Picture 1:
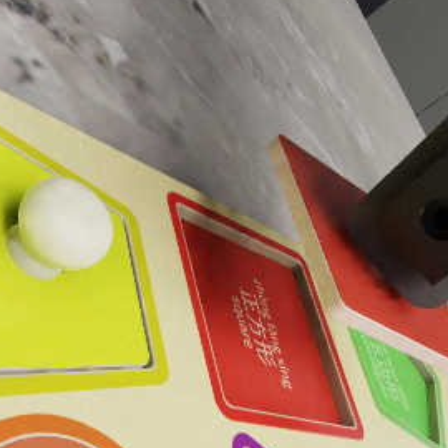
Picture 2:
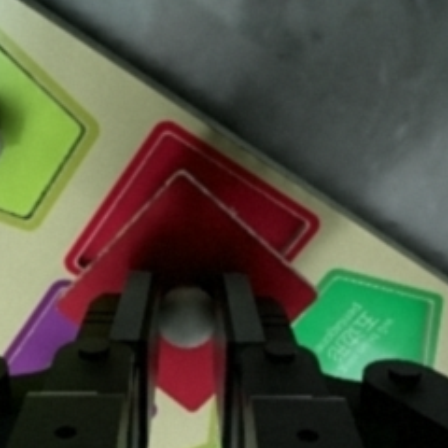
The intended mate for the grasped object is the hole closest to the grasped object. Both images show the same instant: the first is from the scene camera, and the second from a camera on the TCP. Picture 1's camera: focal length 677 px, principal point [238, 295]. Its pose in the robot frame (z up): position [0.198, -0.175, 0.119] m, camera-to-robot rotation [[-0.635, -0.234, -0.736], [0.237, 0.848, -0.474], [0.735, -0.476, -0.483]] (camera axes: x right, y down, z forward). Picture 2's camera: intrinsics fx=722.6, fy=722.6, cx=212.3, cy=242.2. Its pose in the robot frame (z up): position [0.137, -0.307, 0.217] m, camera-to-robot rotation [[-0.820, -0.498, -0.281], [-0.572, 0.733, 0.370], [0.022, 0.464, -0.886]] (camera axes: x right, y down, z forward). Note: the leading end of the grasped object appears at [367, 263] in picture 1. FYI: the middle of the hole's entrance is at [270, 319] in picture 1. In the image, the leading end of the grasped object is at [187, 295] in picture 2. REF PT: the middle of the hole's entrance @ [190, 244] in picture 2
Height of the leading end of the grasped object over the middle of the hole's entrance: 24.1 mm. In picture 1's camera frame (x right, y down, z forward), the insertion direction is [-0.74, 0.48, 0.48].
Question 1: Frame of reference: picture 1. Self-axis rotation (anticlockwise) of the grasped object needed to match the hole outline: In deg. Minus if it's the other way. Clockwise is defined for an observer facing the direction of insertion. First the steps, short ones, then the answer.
Across its leading end, its midline runs from [334, 189] to [407, 355]
Matched to the hole, that would run from [325, 183] to [416, 358]
So it's rolled about 8° clockwise
Answer: 8
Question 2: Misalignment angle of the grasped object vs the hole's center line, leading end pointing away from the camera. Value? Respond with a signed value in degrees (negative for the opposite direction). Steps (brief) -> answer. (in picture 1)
Leading end at [367, 263]
10 mm back along its center line: [409, 231]
If it were straight, that would be at [412, 236]
The difference has a component of 0.1 px nearer to the camera
At about 1.39 px/mm, that's 0.1 / 1.39 = 0.1 mm
Its rear end leans asin(0.1 / 10) = 1° that way, so its leading end points further from the camera
Answer: 1
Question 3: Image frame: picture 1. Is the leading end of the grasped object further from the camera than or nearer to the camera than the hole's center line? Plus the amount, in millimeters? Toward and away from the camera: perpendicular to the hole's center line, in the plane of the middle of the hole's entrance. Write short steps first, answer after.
Picture 1: leading end at [367, 263], hole at [270, 319]
Picture 2: leading end at [187, 295], hole at [190, 244]
Let g be the gap along the axis, d the offset away from picture 1's camera, and s the offset downward in picture 1
s ≈ 0.4 mm
In picture 1 it looks 21.1 mm out along the axis: 0.89 g + 0.46 d = 21.1
In picture 2 it looks -0.6 mm across the axis (right is positive): 1.0 d - 0.08 s = -0.6
Solving: g = 24.0 mm, d = -0.6 mm
Answer: 0.6 mm nearer
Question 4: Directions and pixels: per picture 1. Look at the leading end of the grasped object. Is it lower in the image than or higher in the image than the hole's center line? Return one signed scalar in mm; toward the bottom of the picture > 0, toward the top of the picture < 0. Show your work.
Leading end at [367, 263], hole at [270, 319]
Gap along the axis ≈ 24.1 mm
Pushed straight in, it lands at [270, 322]
Its miss has a component of 1.8 px toward the bottom of the picture
Scale that way ≈ 4.86 px/mm
Offset = 1.8 / 4.86 = 0.4 mm
Answer: 0.4
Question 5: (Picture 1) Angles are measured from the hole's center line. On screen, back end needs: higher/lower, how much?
Lower, 6°
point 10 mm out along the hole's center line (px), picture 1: [308, 296]
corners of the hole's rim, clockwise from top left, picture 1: [176, 202], [300, 261], [357, 428], [226, 405]
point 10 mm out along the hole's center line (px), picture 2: [190, 263]
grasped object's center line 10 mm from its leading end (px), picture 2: [187, 315]
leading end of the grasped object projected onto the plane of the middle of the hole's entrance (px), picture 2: [188, 245]
